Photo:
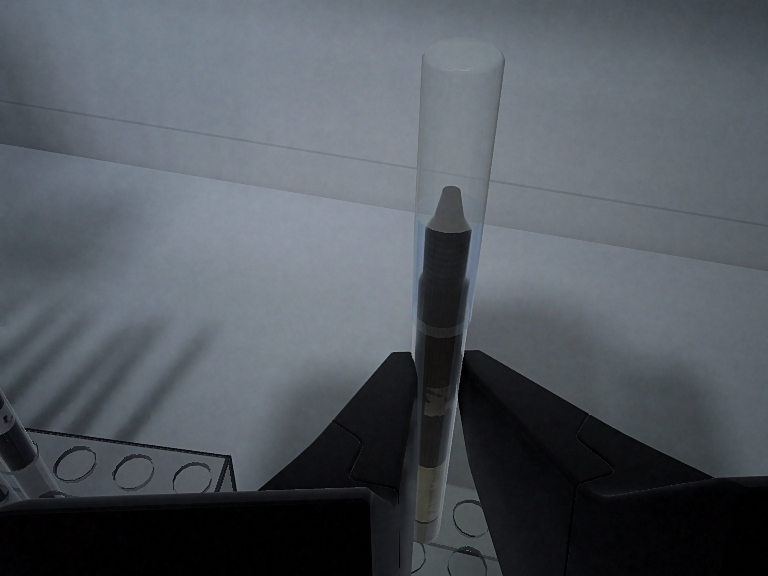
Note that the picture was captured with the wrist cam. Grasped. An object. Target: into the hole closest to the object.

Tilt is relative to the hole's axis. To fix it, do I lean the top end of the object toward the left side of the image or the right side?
Right side
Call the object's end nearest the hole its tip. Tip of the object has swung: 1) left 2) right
2
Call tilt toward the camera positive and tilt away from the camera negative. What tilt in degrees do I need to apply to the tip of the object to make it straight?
+2.4°
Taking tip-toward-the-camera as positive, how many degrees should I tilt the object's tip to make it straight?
2.4 degrees
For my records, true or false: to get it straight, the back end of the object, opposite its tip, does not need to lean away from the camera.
False
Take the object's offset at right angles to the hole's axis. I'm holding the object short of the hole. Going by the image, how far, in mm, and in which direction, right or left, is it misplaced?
3 mm, right
